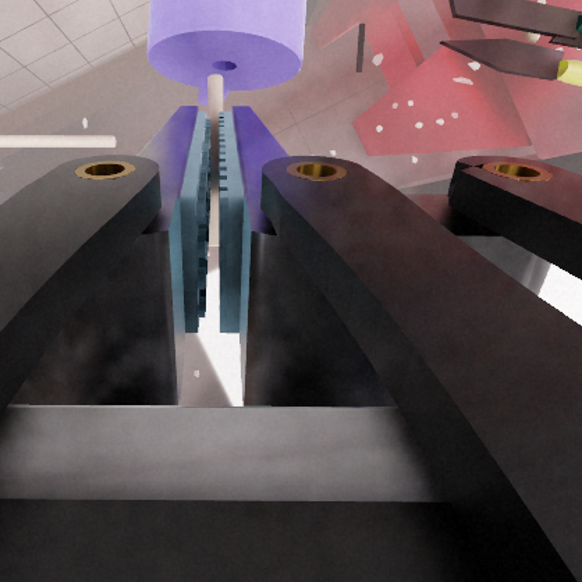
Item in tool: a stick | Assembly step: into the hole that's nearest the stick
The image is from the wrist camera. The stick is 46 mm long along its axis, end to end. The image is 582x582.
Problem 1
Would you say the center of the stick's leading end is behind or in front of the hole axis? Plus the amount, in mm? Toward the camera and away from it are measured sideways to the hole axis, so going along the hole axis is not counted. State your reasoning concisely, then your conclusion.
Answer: Leading end at (215,75), hole at (224,65)
Gap along the axis ≈ 4.1 mm
Pushed straight in, it lands at (216,60)
Its miss has a component of 4.7 px toward the viewer
Scale that way ≈ 1.43 px/mm
Offset = 4.7 / 1.43 = 3.3 mm
So: 3.3 mm in front
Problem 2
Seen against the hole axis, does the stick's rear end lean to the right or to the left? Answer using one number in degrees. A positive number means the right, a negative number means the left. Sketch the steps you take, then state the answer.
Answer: Leading end at (215,75)
30 mm back along its center line: (215,187)
If it were straight, that would be at (208,187)
The difference has a component of 6.4 px to the right
At about 3.7 px/mm, that's 6.4 / 3.7 = 1.7 mm
Its rear end leans asin(1.7 / 30) = 3° that way, so its leading end points to the left
So: +3
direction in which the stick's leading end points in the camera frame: [0.00, -1.00, 0.01]
